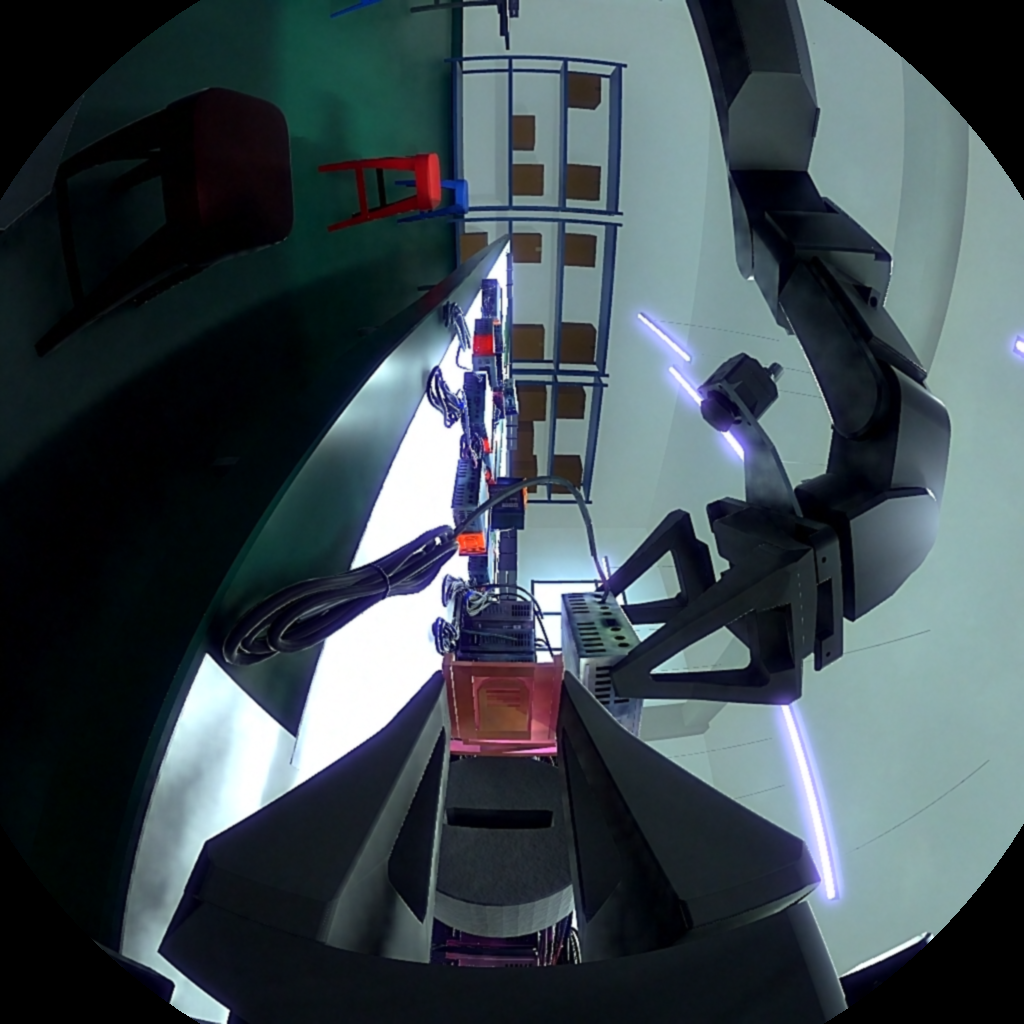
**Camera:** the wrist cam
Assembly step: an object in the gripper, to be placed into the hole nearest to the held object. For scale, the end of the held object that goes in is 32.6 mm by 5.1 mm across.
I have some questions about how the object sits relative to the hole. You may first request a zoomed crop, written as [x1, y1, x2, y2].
[360, 570, 630, 840]
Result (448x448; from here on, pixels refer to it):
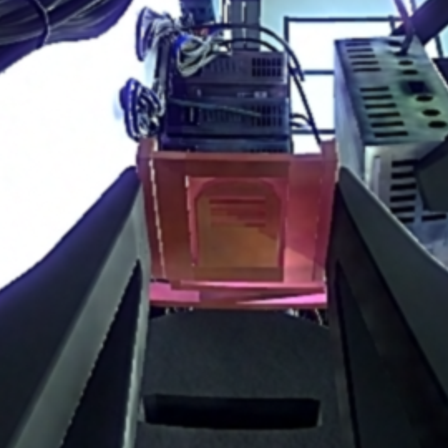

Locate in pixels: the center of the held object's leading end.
x=239, y=300

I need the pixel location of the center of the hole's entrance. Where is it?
x=229, y=413

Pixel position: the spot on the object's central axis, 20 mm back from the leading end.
x=238, y=226

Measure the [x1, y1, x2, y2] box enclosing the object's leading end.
[144, 288, 334, 308]

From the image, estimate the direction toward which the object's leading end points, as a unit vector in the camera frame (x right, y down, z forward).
[0.00, 0.94, 0.34]

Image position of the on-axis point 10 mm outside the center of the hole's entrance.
x=229, y=383

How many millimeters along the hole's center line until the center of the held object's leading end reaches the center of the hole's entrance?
33.3 mm

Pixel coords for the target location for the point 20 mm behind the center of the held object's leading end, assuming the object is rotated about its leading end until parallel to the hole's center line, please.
x=239, y=210

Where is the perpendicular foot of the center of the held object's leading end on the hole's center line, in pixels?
x=227, y=299

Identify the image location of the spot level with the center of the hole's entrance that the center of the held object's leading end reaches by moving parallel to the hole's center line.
x=239, y=413

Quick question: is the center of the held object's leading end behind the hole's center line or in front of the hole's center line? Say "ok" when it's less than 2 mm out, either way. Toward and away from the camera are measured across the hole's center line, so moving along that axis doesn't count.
ok

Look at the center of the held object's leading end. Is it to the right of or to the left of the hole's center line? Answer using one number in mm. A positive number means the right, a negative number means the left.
2.0

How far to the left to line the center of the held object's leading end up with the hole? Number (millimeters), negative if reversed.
2.0

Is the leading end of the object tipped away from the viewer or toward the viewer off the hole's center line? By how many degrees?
Away, 11°

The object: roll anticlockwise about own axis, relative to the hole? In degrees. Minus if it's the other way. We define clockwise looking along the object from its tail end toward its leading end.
0

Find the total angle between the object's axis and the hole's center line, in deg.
11°
